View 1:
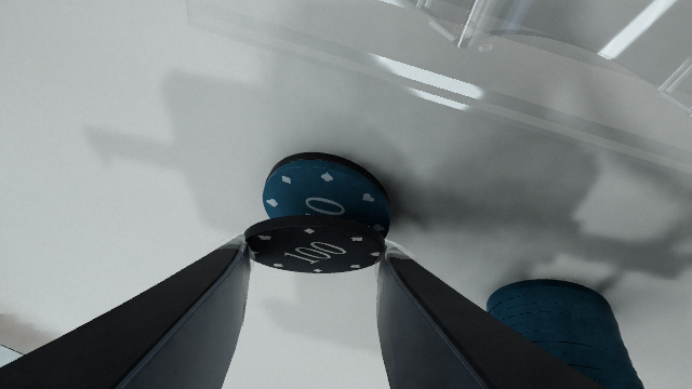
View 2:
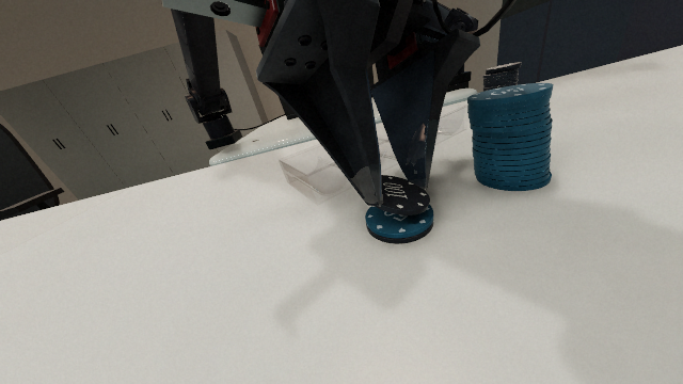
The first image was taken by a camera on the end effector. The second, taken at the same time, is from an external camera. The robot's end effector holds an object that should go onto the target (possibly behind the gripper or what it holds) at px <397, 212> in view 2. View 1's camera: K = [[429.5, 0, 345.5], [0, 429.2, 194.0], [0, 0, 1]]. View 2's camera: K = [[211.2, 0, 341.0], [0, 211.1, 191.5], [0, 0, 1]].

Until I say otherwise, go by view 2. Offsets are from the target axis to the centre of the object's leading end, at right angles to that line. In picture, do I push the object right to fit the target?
Yes

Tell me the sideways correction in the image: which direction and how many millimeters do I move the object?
Right, 1.0 mm

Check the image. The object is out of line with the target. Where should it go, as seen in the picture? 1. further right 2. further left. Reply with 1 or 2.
1

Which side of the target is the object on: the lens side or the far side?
the far side

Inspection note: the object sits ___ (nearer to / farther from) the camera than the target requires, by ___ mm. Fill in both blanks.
Farther from, 1.2 mm

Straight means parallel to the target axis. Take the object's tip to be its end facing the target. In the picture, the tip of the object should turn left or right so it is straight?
right

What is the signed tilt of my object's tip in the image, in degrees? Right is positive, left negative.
-20.4°

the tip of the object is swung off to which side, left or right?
left
